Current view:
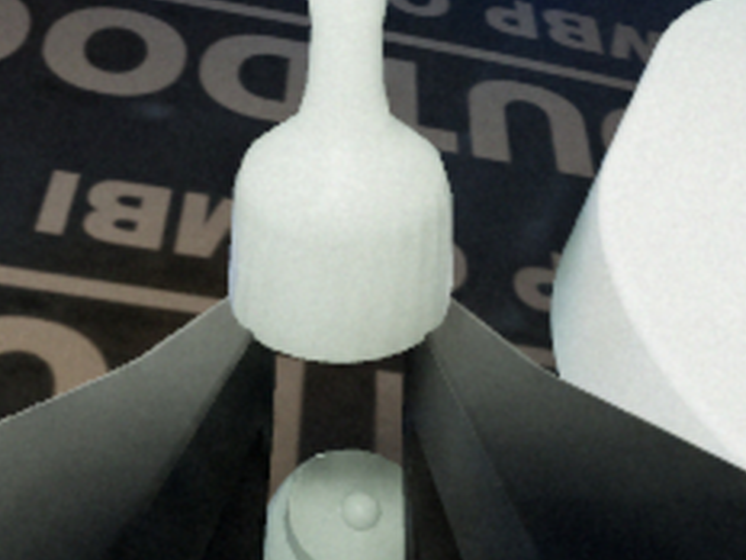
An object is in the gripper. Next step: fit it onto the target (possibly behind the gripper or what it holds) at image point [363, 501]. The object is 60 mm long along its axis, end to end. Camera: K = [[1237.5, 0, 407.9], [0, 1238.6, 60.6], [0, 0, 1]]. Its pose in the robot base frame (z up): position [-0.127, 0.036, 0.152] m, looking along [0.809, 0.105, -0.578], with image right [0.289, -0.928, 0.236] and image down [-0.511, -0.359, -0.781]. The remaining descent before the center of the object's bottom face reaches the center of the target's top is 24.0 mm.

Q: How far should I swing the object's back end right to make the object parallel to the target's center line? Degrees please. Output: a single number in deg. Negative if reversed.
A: +13.4
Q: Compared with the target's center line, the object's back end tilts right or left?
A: left
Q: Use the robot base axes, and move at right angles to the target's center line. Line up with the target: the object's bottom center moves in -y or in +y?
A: -y
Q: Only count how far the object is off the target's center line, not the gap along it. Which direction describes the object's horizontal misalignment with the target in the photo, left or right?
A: Left
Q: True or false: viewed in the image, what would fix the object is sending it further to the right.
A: True
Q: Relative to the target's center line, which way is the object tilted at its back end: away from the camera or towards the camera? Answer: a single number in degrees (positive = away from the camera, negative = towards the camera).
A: +9.9
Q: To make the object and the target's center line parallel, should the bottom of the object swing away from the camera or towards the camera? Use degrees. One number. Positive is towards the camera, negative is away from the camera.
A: -9.9
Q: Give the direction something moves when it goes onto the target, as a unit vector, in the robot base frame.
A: [0.00, 0.00, -1.00]
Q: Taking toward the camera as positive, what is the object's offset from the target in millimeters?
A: -0.7 mm
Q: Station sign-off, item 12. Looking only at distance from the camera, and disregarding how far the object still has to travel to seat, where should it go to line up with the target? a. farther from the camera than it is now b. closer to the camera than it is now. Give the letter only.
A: b
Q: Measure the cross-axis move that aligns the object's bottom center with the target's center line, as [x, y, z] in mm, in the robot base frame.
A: [-0.2, -7.7, 0.0]
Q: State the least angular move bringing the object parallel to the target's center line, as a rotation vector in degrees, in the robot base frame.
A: [14, -9, 0]
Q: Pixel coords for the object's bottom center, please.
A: (340, 294)
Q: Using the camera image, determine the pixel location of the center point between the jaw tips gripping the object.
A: (340, 341)
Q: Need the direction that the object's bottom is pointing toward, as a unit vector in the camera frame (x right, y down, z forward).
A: [-0.04, 0.91, 0.41]
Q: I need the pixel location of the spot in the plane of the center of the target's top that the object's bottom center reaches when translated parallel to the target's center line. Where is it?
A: (287, 467)
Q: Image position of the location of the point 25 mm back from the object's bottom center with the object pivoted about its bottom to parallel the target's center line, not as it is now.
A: (412, 55)
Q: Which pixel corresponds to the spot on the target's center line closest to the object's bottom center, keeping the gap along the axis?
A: (426, 331)
